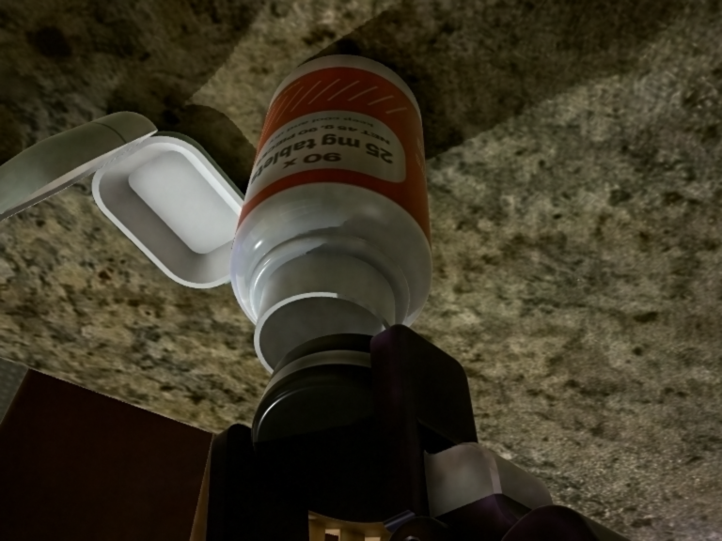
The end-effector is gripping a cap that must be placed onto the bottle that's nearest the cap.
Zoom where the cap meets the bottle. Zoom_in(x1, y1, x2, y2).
zoom_in(200, 170, 560, 530)
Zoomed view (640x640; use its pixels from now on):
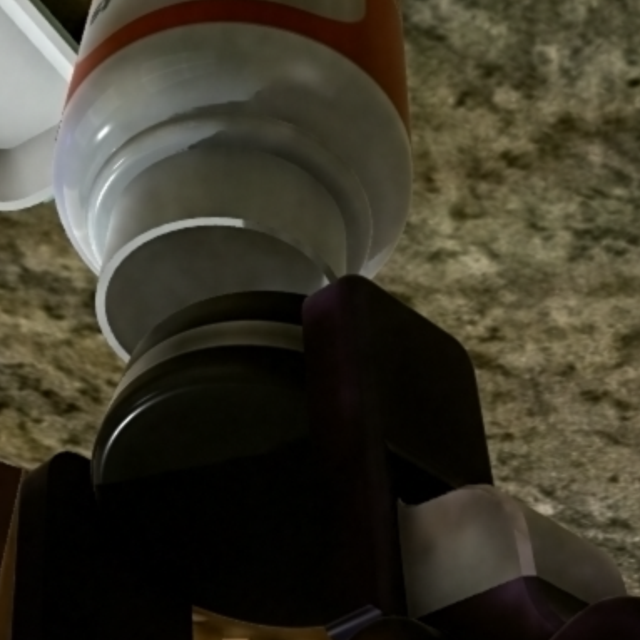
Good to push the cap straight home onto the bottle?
No. Swing the cap's rear end 8.5° right and 6.1° away from the camera, pivoting on its leading end. Move the cap 9 mm left and 3 mm toward the camera. Then guide it straight on.
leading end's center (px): (285, 423)
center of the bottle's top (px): (221, 313)
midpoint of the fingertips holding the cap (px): (234, 401)
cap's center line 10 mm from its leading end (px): (270, 483)
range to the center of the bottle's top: 17.0 cm
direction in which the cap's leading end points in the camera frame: [0.17, -0.53, 0.83]
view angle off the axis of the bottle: 44.9°
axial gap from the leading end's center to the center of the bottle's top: 15 mm
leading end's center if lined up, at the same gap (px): (213, 402)
